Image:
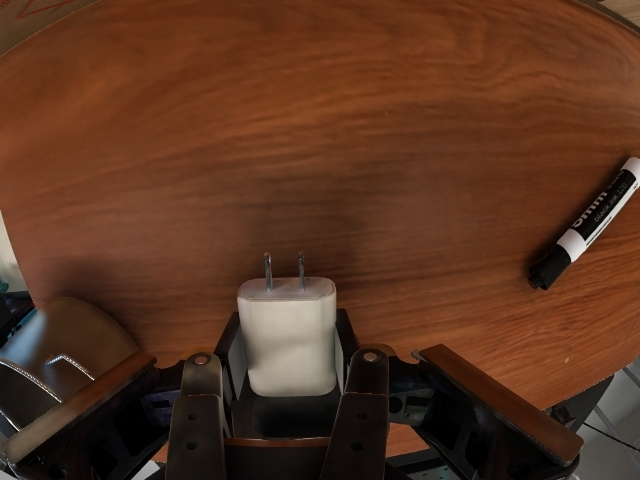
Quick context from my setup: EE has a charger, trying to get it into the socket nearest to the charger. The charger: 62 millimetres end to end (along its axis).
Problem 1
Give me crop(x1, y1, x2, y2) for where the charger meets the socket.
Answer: crop(180, 150, 510, 480)
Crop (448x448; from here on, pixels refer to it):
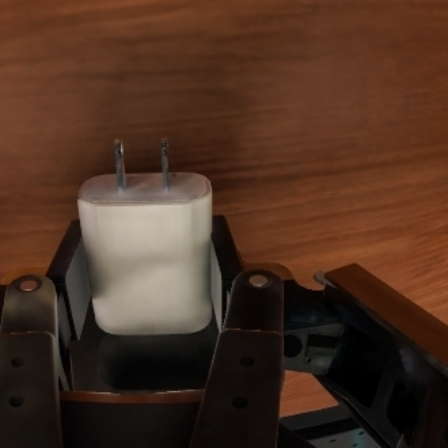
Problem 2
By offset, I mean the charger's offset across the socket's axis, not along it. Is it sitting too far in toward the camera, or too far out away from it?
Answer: Too far out away from it
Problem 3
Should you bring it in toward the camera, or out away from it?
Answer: In toward the camera
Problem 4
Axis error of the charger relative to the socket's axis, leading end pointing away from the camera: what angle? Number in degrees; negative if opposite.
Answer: -8
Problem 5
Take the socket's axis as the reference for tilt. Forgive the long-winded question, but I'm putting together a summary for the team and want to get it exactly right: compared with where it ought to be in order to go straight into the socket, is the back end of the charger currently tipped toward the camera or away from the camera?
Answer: Away
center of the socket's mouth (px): (164, 355)
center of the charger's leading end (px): (153, 312)
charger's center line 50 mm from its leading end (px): (143, 176)
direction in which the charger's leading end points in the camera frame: [0.02, 0.97, 0.24]
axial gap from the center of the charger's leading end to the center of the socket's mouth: 4 mm
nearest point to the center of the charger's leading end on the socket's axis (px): (163, 348)
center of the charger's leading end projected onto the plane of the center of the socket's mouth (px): (154, 319)
